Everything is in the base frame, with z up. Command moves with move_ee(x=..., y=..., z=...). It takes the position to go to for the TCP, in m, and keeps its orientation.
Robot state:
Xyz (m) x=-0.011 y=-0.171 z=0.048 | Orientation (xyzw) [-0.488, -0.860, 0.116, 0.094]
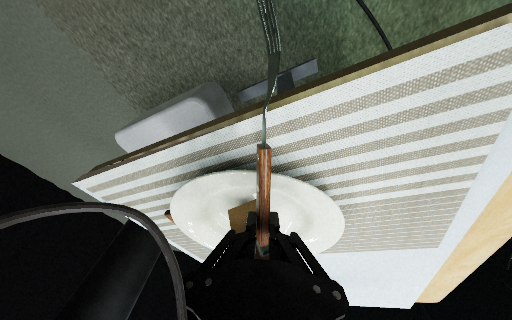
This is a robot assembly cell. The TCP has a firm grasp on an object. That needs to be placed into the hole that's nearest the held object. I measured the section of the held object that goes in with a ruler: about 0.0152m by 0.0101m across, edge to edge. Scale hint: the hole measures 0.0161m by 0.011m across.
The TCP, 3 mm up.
move_ee(x=-0.011, y=-0.171, z=0.051)
